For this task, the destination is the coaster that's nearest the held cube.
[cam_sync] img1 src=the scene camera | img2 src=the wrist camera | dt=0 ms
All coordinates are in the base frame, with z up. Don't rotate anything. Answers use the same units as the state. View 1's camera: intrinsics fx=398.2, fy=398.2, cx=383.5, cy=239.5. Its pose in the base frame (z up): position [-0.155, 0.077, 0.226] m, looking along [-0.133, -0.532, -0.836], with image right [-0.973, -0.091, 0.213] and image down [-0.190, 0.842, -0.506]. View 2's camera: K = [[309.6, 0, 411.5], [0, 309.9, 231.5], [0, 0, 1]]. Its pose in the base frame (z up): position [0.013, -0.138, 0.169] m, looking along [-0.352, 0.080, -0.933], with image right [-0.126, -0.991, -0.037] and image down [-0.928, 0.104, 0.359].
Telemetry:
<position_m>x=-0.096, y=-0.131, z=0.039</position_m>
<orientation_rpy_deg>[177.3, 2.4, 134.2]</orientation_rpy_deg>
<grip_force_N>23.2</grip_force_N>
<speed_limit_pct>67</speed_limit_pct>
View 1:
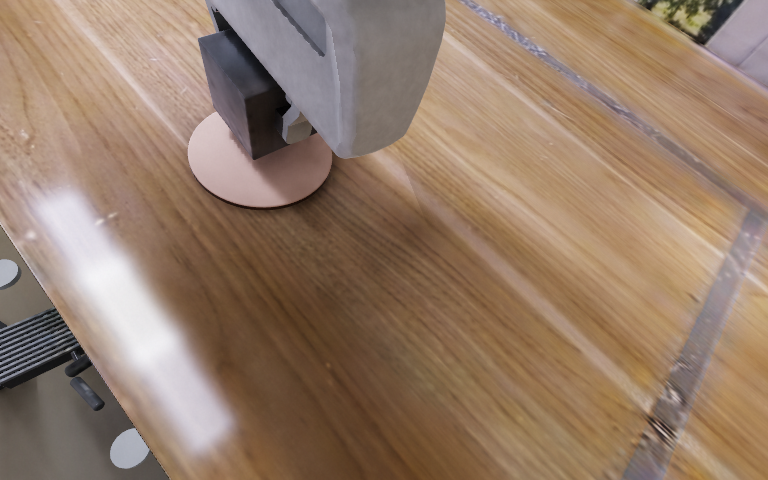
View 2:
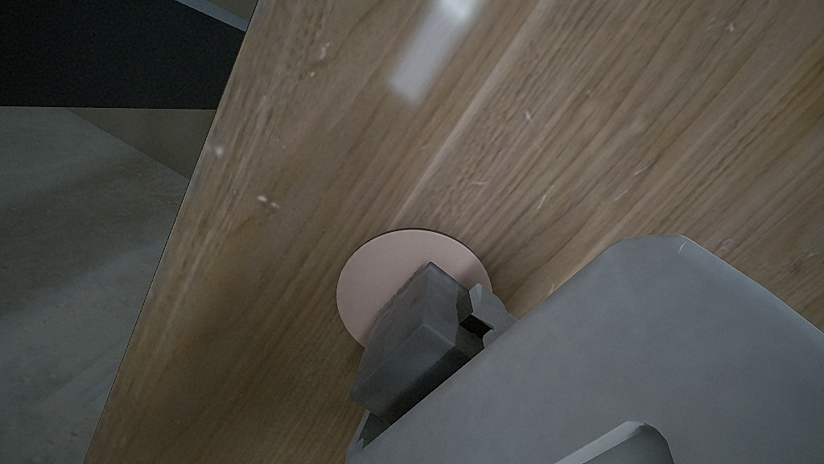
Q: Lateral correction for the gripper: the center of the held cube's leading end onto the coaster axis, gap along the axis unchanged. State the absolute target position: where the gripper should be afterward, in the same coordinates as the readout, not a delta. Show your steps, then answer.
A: Now at x=-0.096, y=-0.131, z=0.039
Move by x=0.001, y=0.015, z=0.000
x: -0.096 + 0.001 = -0.095
y: -0.131 + 0.015 = -0.116
z: 0.039 + 0.000 = 0.039
So: x=-0.095, y=-0.116, z=0.039
